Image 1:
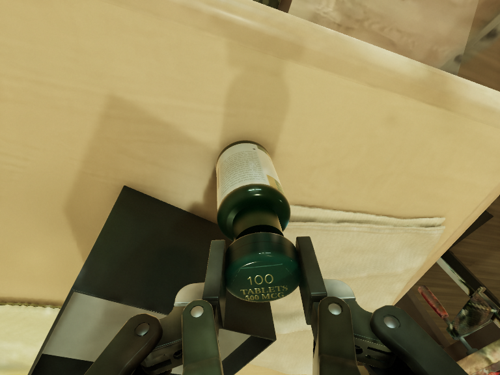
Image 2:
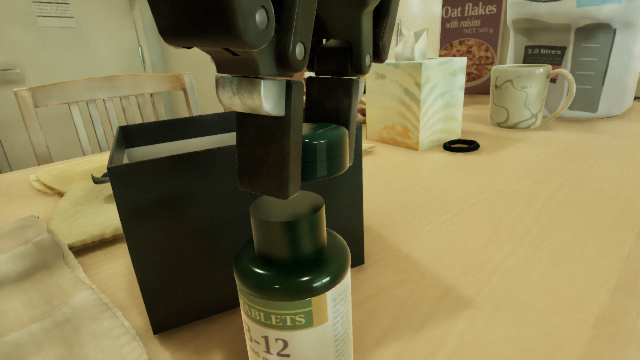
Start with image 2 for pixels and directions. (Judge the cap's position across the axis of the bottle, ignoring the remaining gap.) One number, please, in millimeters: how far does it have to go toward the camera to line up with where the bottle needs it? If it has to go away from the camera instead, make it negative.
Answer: -2 mm

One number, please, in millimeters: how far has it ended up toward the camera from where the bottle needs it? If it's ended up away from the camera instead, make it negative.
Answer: +2 mm

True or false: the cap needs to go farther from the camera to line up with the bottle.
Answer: True

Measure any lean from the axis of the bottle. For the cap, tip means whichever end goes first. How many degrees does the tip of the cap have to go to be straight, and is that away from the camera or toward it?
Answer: 5°, away from the camera

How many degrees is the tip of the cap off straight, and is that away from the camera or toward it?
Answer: 5°, toward the camera

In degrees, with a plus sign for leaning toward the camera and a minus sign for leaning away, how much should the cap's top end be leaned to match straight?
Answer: +5°

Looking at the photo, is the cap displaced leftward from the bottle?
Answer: No

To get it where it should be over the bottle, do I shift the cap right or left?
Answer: left

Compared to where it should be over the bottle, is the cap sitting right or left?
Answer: right
